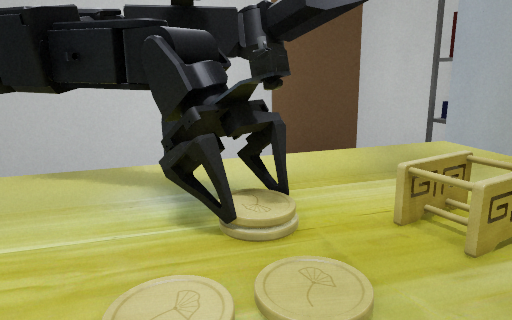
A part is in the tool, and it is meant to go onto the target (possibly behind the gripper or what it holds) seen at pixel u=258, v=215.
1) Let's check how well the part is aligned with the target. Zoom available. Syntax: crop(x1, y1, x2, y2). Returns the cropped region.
crop(190, 120, 350, 280)
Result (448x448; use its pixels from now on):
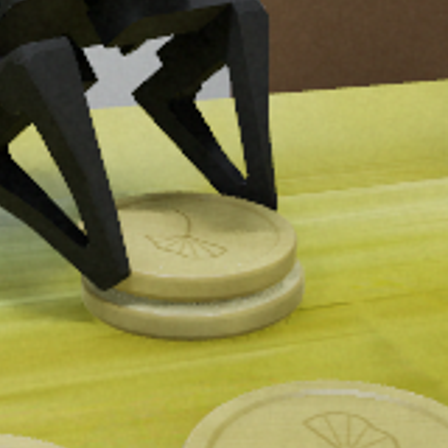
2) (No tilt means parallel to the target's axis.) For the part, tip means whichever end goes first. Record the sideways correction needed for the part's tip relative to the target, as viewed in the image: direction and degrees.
Right, 2.9°
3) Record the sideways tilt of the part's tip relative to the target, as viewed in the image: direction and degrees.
Left, 2.9°
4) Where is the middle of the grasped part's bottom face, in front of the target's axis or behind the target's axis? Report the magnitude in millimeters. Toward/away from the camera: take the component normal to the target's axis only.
Can't tell exactly from this view: somewhere between 2.0 mm behind and 13.0 mm behind. A closer look or another angle would help.
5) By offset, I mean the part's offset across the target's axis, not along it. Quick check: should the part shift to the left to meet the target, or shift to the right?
It should shift to the right.
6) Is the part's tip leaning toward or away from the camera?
It's leaning away from the camera.
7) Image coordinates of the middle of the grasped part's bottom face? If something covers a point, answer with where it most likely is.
[185, 253]
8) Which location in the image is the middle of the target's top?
[192, 267]
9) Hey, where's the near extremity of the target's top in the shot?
[193, 316]
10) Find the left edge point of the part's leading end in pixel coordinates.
[76, 251]
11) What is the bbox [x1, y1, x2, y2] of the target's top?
[81, 228, 303, 315]
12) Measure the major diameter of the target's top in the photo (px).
222 px
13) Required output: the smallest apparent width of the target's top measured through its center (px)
87 px
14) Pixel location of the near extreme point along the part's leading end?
[186, 304]
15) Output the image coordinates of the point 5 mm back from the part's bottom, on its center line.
[186, 240]
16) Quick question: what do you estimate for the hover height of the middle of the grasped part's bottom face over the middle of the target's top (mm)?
3.1 mm
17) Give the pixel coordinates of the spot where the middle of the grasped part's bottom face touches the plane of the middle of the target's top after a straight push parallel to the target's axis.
[186, 262]
